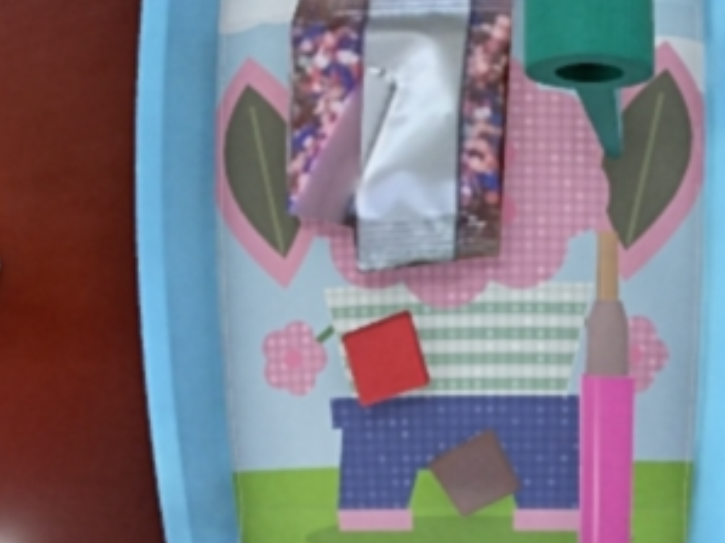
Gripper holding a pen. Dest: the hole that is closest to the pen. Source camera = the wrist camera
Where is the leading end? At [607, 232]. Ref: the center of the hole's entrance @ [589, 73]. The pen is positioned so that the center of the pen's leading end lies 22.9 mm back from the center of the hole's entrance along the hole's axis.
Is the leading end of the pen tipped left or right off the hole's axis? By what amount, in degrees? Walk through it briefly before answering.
Leading end at [607, 232]
30 mm back along its center line: [606, 456]
If it were straight, that would be at [603, 455]
The difference has a component of 3.0 px right
At about 7.42 px/mm, that's 3.0 / 7.42 = 0.4 mm
Its tail end leans asin(0.4 / 30) = 1° that way, so its leading end points left
Answer: Left, 1°
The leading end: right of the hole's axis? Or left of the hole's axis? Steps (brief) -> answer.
Leading end at [607, 232], hole at [589, 73]
Gap along the axis ≈ 22.9 mm
Pushed straight in, it lands at [606, 67]
Its miss has a component of 17.3 px right
Scale that way ≈ 7.7 px/mm
Offset = 17.3 / 7.7 = 2.2 mm
Answer: Right
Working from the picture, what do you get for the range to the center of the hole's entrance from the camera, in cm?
10.5 cm
